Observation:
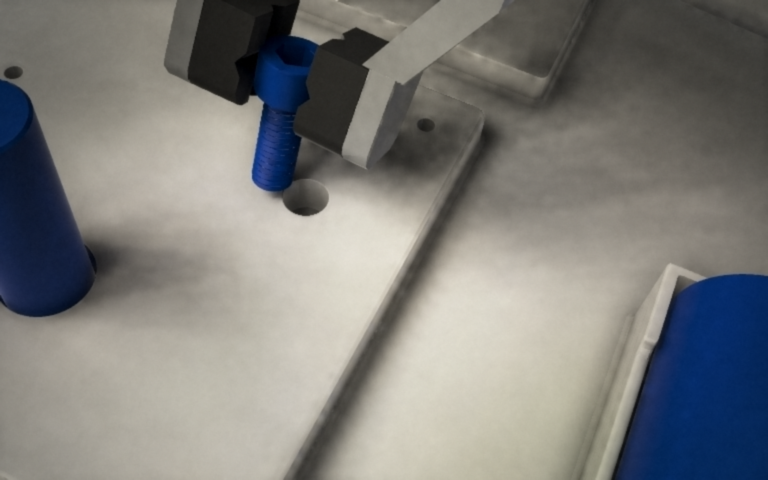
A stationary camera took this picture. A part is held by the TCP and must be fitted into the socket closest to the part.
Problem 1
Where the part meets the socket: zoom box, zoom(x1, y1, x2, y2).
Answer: zoom(150, 30, 390, 270)
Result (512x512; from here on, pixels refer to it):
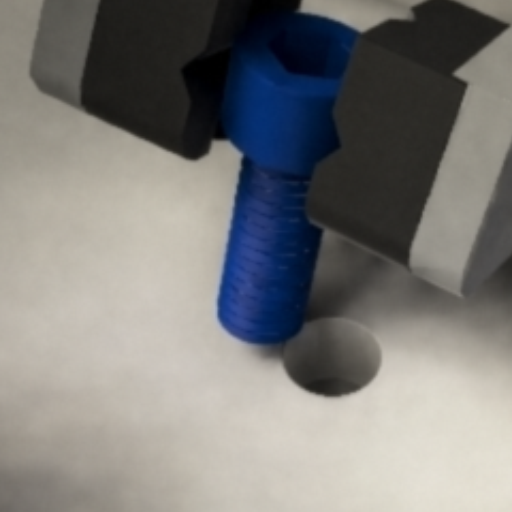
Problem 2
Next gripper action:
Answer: Tilt the part's upper end 10° left and 11° towards the camera, pivoting on its lower end. Move the part 6.5 mm right and 3.2 mm towards the camera. Then guide it straight in.
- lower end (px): (259, 316)
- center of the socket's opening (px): (332, 355)
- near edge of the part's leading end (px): (261, 345)
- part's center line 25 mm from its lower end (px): (304, 85)
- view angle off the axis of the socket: 38°
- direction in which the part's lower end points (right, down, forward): [-0.24, 0.71, 0.66]
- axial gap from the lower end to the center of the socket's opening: 2.0 mm
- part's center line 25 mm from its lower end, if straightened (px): (250, 119)
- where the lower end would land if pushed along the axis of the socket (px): (260, 329)
